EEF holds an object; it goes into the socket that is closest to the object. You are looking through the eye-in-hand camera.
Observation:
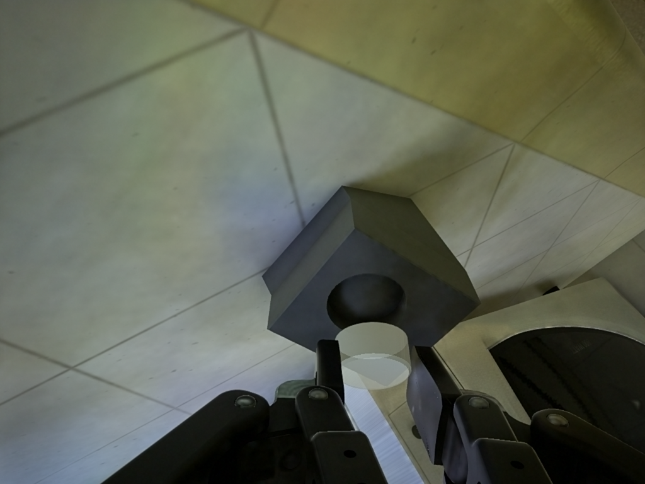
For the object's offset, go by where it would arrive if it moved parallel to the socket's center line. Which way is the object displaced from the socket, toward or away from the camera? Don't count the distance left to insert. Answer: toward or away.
away
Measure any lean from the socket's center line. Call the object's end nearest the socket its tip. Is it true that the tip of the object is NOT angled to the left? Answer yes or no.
yes
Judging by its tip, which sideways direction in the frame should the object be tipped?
Left
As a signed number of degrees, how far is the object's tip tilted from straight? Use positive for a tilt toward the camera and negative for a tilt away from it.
+15°
